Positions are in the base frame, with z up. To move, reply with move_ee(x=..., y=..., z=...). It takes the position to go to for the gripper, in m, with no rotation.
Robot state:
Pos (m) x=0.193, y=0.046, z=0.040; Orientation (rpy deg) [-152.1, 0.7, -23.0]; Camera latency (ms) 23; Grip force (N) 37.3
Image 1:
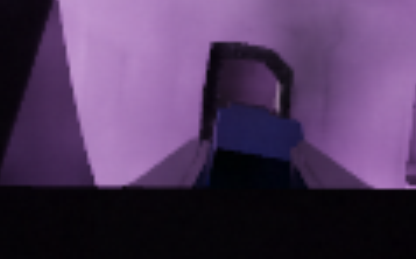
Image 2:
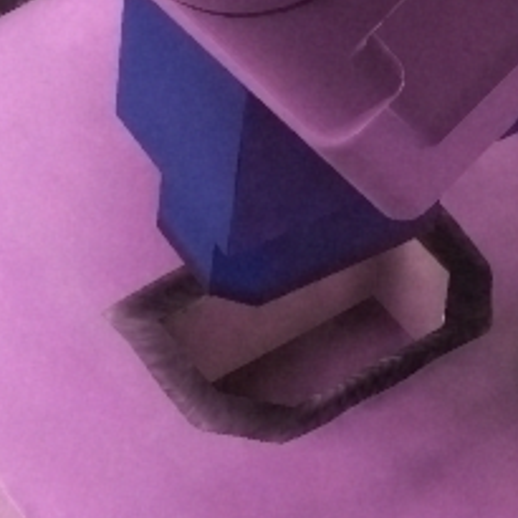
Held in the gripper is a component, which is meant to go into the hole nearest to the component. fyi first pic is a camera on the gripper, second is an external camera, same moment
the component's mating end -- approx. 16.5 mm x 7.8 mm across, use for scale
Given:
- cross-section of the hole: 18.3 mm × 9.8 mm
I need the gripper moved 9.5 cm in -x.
move_ee(x=0.098, y=0.046, z=0.040)
